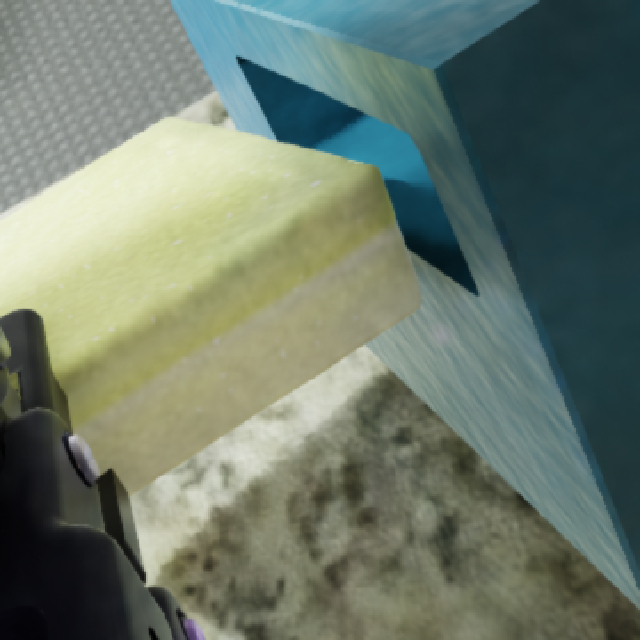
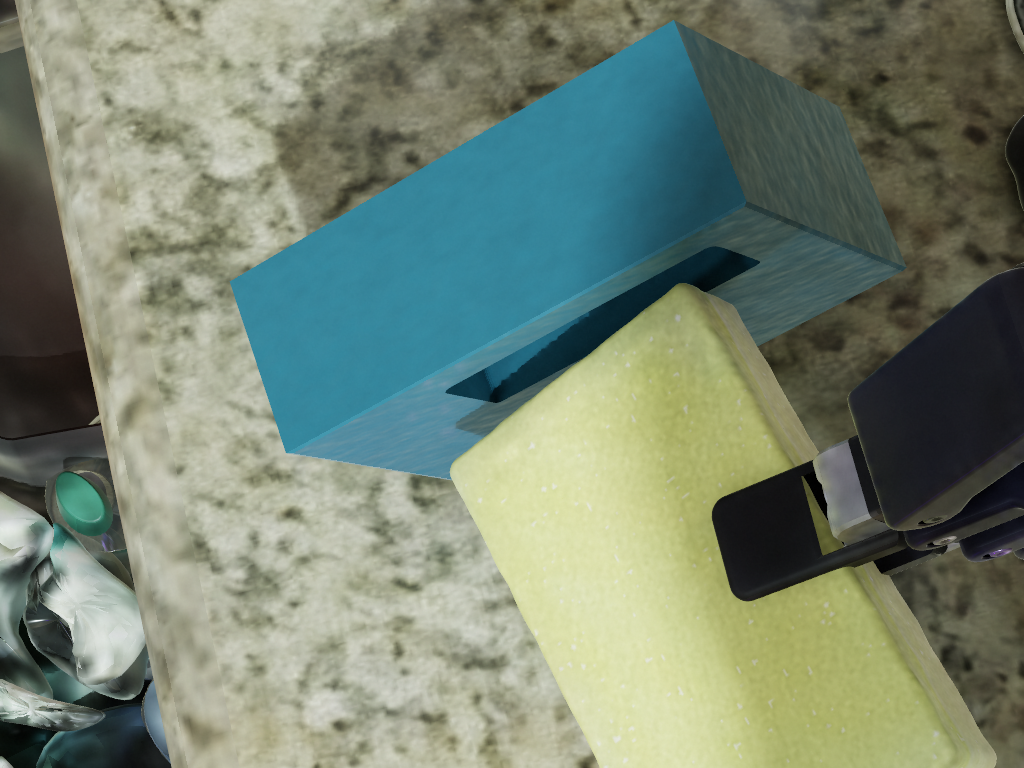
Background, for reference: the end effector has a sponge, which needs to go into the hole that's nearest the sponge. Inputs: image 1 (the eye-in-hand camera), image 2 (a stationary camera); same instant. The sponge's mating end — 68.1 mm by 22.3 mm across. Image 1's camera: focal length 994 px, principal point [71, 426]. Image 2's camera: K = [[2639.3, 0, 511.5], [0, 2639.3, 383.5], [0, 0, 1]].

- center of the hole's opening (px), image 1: [336, 154]
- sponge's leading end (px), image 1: [283, 190]
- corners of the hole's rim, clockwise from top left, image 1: [232, 52], [412, 134], [482, 300], [290, 167]
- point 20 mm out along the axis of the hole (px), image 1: [218, 229]
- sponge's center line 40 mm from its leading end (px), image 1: [70, 323]
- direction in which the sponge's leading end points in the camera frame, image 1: [0.84, -0.53, 0.07]
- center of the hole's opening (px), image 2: [600, 327]
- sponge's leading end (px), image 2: [585, 380]
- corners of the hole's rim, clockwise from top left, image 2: [440, 391], [713, 243], [762, 262], [497, 404]
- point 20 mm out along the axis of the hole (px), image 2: [632, 412]
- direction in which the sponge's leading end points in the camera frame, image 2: [-0.42, -0.79, 0.45]
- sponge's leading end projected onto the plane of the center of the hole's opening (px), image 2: [574, 349]
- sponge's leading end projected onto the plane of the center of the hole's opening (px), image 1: [324, 164]
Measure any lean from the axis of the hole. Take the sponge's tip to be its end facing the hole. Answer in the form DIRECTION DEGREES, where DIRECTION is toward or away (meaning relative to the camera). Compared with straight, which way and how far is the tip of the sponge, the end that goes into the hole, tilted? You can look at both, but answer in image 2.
away 9
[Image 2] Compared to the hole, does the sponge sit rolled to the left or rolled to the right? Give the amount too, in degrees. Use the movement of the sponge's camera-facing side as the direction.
right, 1 degree
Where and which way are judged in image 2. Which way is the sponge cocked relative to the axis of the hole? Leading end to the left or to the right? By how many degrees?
left, 8 degrees
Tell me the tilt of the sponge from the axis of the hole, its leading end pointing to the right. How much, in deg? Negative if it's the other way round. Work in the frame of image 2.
-8
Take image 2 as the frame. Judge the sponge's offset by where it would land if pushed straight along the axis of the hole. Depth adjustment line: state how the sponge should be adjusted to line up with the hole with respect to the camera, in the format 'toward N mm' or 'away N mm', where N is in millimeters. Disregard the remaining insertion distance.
toward 7.7 mm
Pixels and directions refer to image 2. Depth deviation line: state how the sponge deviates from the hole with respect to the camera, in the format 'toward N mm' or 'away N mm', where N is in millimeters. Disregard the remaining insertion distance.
away 7.7 mm
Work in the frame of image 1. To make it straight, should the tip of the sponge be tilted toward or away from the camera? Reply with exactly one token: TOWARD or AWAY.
TOWARD
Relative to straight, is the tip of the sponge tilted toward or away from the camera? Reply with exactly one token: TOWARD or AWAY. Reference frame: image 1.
AWAY
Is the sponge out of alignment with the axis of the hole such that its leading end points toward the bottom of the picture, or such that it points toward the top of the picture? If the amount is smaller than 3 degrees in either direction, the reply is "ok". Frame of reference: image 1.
ok
